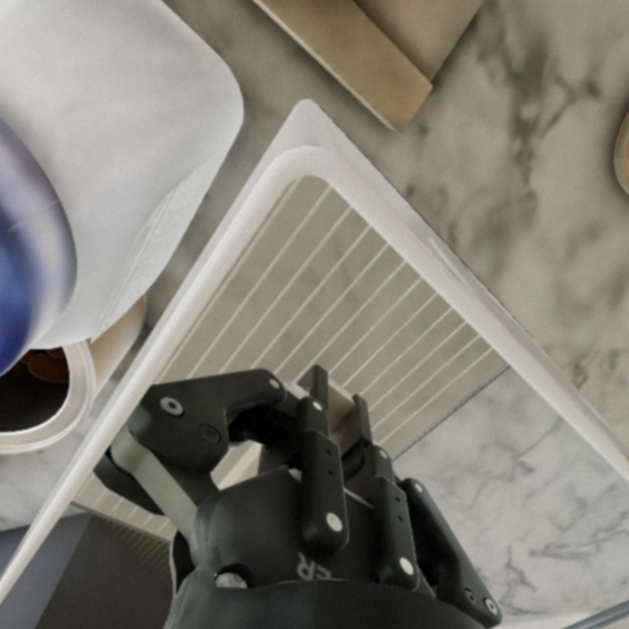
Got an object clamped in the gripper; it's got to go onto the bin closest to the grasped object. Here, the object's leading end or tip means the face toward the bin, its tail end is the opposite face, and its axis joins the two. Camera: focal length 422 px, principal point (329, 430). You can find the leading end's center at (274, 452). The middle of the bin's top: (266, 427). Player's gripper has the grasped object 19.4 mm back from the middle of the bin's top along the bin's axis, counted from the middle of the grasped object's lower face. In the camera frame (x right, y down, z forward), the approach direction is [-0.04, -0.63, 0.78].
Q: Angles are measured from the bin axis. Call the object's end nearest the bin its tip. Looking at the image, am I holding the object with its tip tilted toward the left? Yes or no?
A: Yes

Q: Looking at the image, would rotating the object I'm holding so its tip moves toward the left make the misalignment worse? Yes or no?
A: Yes

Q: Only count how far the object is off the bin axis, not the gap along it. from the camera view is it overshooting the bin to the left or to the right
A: to the right

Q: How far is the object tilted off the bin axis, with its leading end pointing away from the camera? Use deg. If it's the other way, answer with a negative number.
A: 15

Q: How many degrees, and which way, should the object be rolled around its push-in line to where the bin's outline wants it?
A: 2° counterclockwise.

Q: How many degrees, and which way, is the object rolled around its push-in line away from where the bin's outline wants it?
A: 2° clockwise.

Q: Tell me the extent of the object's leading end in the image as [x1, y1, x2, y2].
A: [201, 367, 352, 525]

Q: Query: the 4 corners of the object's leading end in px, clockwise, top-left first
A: (316, 367), (352, 395), (238, 525), (201, 505)

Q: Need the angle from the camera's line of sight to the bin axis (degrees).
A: 39 degrees

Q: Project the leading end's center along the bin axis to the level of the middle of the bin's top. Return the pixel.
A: (276, 428)
